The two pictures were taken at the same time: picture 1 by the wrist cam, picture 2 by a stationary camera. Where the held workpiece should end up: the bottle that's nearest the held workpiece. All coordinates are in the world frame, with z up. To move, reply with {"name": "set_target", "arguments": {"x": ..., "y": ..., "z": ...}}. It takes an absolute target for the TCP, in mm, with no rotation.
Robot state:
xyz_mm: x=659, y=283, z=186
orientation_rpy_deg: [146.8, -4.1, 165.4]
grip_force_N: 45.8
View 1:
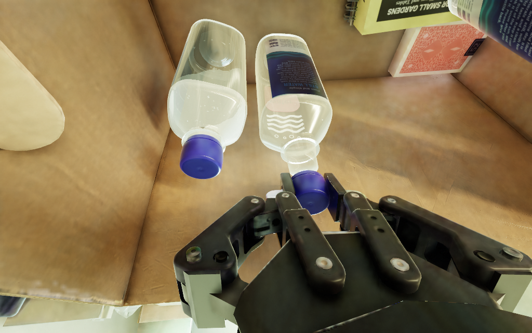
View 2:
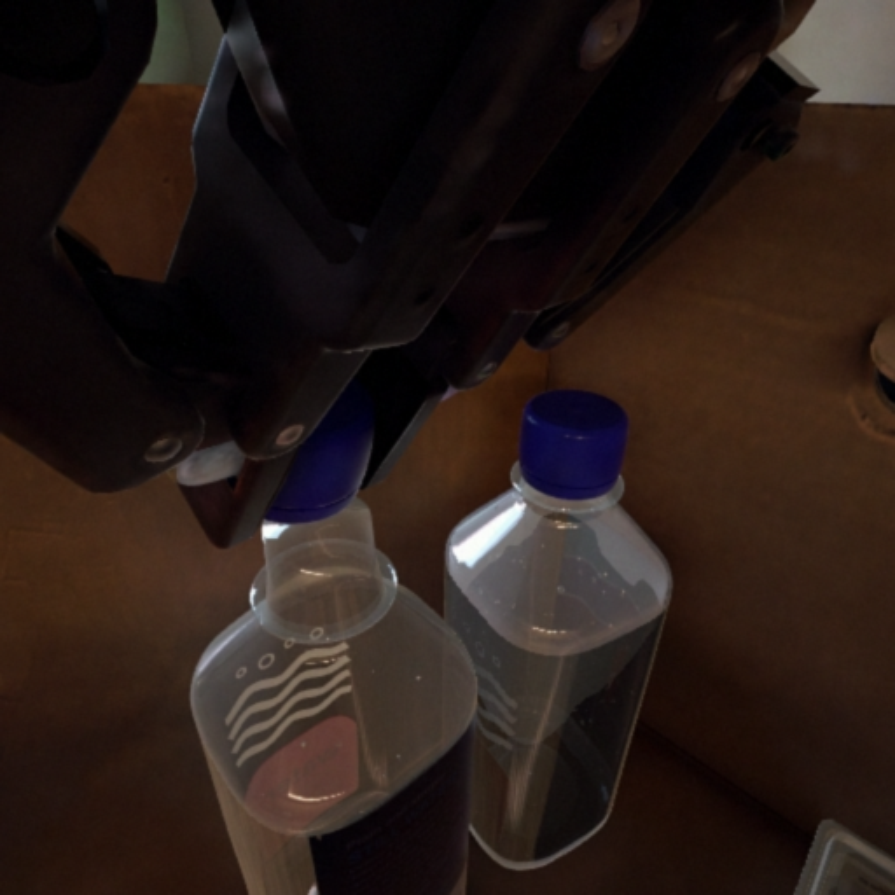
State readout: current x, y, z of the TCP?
x=659, y=283, z=186
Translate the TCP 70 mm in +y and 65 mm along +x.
{"name": "set_target", "arguments": {"x": 724, "y": 353, "z": 186}}
